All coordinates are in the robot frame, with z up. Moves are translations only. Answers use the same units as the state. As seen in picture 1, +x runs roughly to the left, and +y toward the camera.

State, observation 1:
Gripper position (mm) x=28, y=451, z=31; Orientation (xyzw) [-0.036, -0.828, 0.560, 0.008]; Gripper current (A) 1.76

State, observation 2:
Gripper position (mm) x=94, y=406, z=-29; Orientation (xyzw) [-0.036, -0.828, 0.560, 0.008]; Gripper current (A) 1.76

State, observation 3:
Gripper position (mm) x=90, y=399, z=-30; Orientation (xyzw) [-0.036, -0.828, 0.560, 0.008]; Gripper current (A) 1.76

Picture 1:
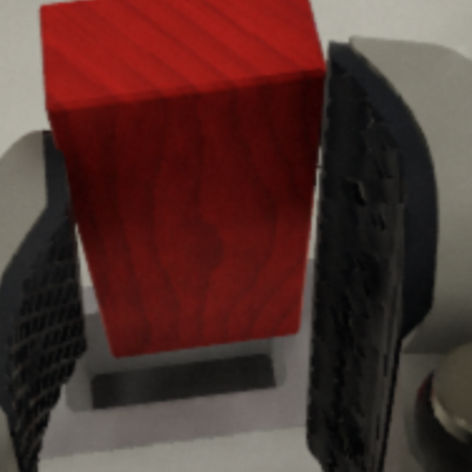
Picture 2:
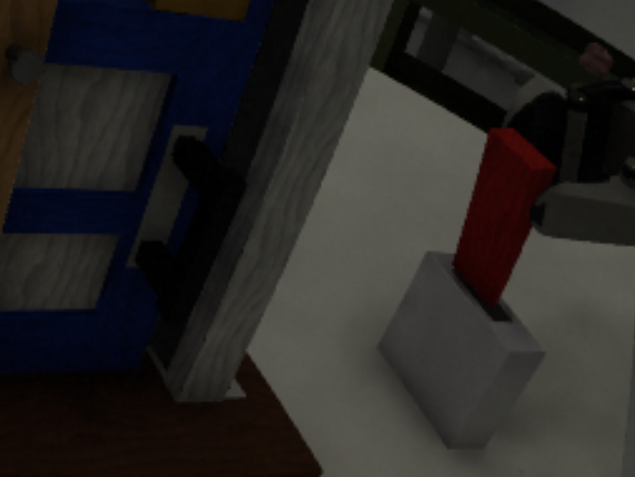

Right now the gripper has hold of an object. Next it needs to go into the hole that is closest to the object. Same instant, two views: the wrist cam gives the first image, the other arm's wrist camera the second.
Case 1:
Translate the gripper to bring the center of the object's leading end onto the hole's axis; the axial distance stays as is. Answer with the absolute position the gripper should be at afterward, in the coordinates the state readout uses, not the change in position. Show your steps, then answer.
Now at x=90, y=399, z=-30
Move by x=5, y=2, z=0
x: 90 + 5 = 95
y: 399 + 2 = 401
z: -30 + 0 = -30
Answer: x=95, y=401, z=-30

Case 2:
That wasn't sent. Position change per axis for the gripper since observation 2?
x=-4, y=-7, z=-1

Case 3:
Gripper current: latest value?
1.76 A

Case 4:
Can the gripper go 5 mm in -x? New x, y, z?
x=85, y=399, z=-30
